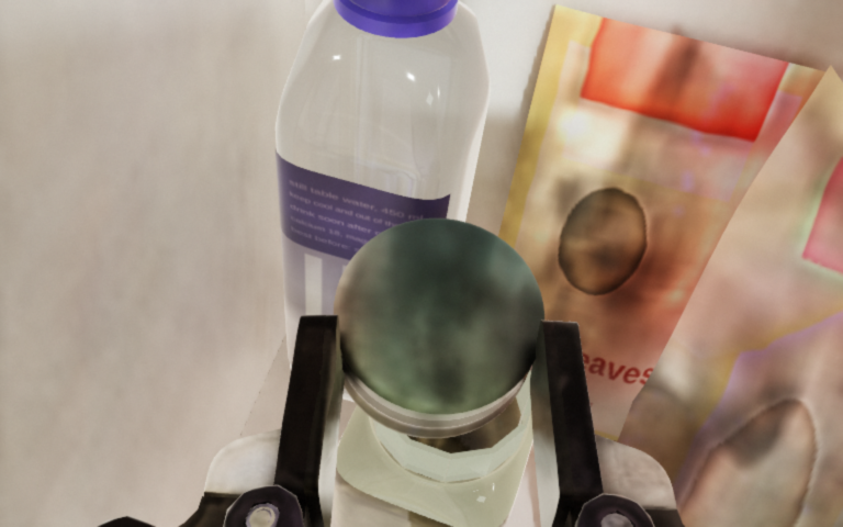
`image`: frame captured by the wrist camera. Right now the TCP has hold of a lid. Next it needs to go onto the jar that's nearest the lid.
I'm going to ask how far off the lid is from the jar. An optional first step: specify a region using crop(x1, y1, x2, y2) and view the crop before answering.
crop(280, 170, 630, 520)
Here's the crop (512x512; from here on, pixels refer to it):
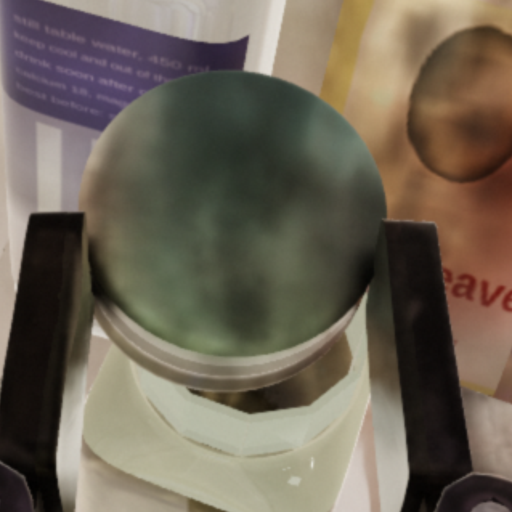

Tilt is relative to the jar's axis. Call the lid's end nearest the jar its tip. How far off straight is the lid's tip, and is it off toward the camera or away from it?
11°, away from the camera

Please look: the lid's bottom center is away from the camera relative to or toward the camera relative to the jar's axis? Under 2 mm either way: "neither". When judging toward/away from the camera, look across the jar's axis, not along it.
neither

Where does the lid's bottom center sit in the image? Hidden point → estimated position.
(223, 246)

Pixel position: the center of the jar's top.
(254, 309)

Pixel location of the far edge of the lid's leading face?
(250, 119)

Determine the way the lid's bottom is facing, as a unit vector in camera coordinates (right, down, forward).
[-0.06, 0.47, 0.88]

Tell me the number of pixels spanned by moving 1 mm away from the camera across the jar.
5.4

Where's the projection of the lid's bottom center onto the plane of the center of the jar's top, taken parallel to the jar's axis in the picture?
(214, 296)

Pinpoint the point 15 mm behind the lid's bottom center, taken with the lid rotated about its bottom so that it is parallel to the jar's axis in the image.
(233, 187)
